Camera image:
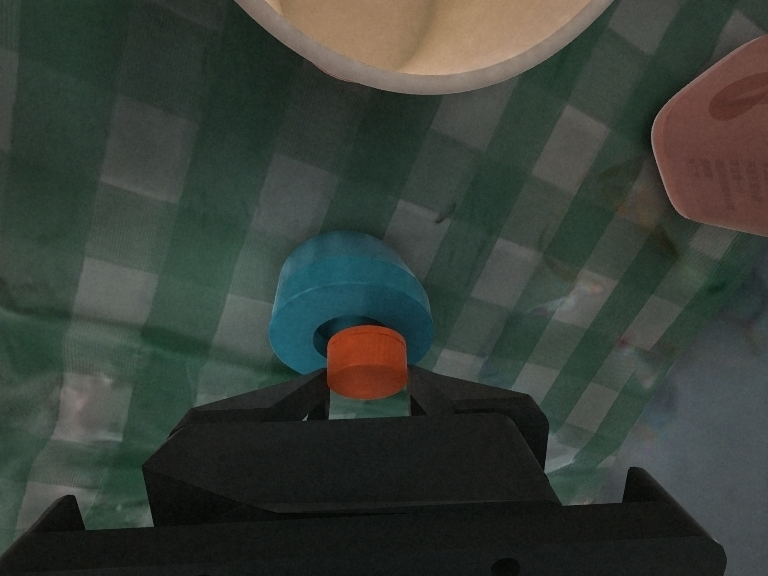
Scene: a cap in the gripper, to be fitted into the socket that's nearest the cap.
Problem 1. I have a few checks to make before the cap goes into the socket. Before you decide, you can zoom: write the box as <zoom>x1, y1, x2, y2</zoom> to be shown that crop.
<zoom>280, 280, 470, 470</zoom>
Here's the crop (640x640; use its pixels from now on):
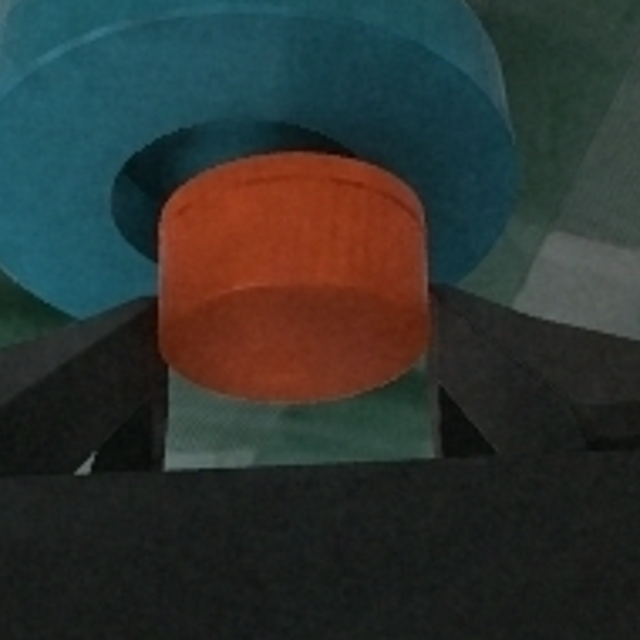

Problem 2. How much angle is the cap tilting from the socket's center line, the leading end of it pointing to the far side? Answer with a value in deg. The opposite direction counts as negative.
-5
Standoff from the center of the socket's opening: 4 mm

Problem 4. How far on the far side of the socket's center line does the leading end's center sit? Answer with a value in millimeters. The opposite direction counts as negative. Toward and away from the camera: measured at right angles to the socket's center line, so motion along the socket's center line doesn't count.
0
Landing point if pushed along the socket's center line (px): [292, 204]
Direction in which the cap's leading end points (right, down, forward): [-0.05, -0.76, 0.64]
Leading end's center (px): [292, 227]
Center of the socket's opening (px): [244, 207]

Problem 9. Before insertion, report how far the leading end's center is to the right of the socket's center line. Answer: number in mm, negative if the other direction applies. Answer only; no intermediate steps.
6

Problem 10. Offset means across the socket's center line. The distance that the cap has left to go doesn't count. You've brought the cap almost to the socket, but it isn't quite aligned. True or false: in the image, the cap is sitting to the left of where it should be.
False
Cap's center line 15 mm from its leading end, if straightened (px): [295, 332]
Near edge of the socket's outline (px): [242, 119]
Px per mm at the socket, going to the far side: 4.8
